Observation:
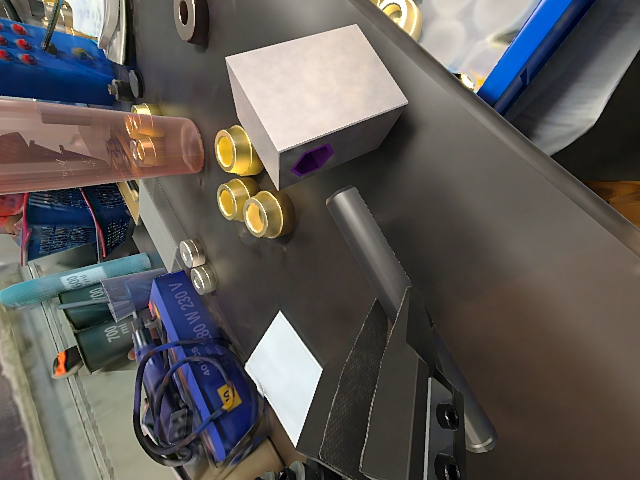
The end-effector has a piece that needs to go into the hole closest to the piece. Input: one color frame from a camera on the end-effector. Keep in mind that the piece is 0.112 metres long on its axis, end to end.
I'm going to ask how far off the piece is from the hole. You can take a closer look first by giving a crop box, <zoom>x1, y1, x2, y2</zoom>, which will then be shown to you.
<zoom>220, 70, 450, 300</zoom>
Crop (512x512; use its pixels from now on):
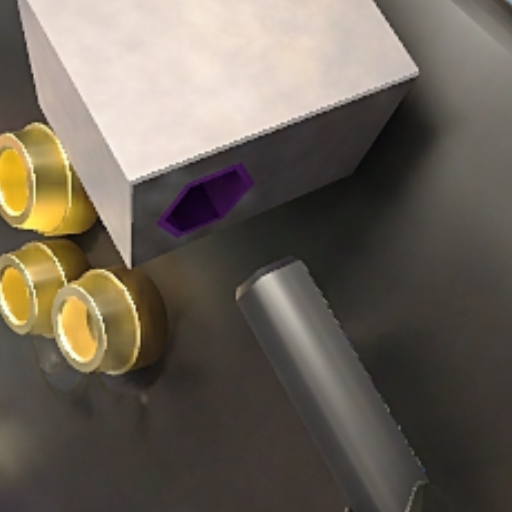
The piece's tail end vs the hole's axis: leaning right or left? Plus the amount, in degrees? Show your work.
Leading end at [267, 275]
50 mm back along its center line: [394, 498]
If it were straight, that would be at [396, 496]
The difference has a component of 3.1 px left
At about 5.35 px/mm, that's 3.1 / 5.35 = 0.6 mm
Its tail end leans asin(0.6 / 50) = 1° that way, so its leading end points right
So: left, 1°
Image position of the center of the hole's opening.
[206, 202]
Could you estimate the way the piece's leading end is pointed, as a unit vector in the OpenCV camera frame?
[-0.47, -0.87, 0.14]
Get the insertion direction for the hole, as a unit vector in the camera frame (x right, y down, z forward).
[-0.48, -0.87, 0.13]
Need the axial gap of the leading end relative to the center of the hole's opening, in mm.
19.8 mm
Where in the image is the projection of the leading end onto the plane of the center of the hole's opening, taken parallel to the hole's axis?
[220, 194]
